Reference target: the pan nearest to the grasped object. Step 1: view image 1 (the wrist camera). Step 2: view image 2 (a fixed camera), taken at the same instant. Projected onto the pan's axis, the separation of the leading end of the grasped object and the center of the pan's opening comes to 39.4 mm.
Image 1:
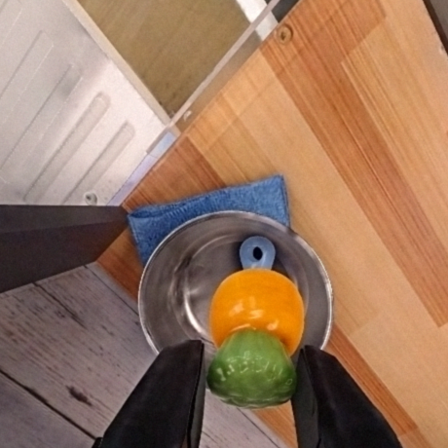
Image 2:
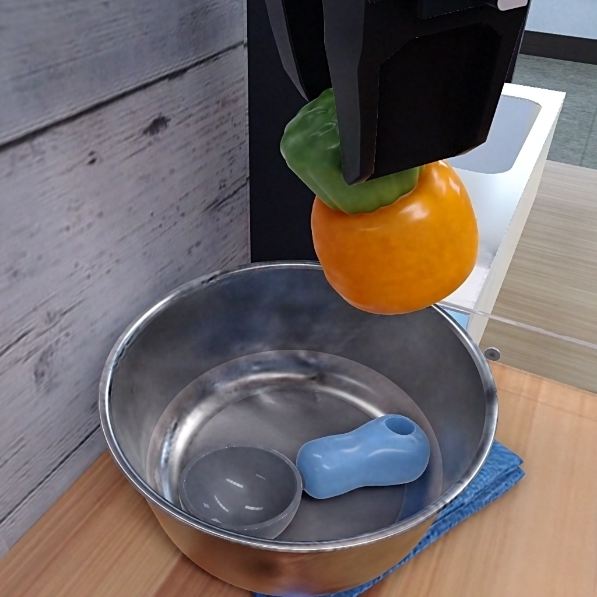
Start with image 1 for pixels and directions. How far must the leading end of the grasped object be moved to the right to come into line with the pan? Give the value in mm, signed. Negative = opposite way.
-9.1
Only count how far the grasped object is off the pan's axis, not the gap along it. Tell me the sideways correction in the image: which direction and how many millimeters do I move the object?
Left, 9.1 mm
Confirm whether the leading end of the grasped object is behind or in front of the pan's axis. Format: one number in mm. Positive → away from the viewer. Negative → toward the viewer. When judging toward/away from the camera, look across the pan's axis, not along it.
-23.8
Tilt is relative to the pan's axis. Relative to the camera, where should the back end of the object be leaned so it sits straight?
Toward the camera
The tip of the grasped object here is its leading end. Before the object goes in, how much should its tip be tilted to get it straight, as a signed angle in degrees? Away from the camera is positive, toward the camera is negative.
+25°
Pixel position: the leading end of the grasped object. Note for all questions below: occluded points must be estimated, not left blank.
(257, 300)
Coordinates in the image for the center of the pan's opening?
(237, 317)
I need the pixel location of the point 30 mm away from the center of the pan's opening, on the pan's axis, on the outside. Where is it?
(233, 337)
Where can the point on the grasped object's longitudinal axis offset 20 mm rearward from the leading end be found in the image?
(256, 334)
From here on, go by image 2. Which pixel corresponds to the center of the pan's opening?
(300, 369)
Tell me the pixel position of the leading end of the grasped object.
(405, 265)
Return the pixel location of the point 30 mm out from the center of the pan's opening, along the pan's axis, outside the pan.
(304, 287)
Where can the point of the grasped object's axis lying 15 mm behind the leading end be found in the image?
(390, 221)
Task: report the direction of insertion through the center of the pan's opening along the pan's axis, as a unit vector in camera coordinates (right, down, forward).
[-0.03, 0.80, 0.59]
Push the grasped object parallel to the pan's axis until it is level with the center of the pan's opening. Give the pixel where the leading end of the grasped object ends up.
(386, 377)
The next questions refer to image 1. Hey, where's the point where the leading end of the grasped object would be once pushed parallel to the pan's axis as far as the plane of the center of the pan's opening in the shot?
(258, 279)
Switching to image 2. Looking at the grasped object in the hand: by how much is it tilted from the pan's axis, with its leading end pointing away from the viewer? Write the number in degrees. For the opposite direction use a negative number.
12
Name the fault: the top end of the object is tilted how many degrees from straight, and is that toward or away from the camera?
12 degrees toward the camera
